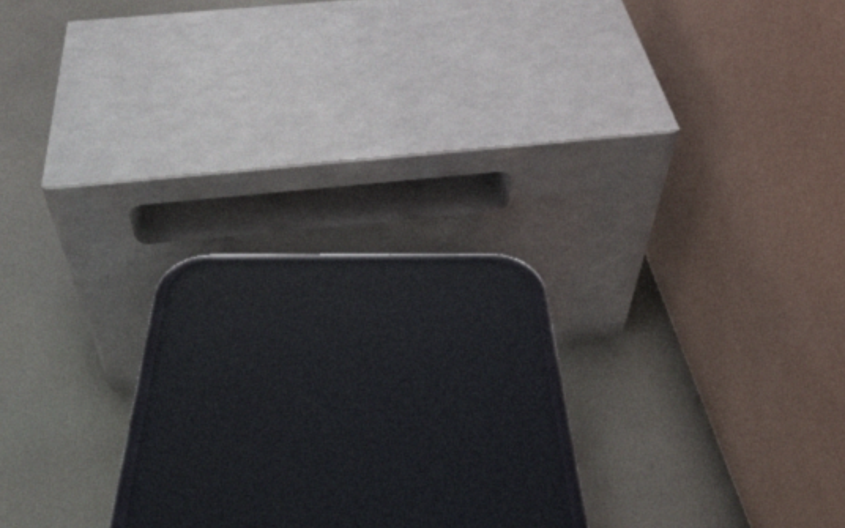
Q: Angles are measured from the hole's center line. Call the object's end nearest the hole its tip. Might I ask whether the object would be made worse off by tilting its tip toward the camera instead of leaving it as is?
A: No

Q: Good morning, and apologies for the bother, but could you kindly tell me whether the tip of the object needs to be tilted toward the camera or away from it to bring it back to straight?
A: Toward

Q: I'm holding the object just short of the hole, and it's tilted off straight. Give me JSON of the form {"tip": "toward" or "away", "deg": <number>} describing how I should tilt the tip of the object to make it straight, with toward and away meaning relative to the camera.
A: {"tip": "toward", "deg": 5}

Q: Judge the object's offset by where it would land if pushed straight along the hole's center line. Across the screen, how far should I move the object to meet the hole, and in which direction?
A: 4.4 mm to the left

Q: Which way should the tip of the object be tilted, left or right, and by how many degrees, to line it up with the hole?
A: Left, 6 degrees

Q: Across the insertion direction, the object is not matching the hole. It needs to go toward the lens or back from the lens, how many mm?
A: Toward the lens, 4.2 mm.

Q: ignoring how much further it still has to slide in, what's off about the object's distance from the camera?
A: it's too far
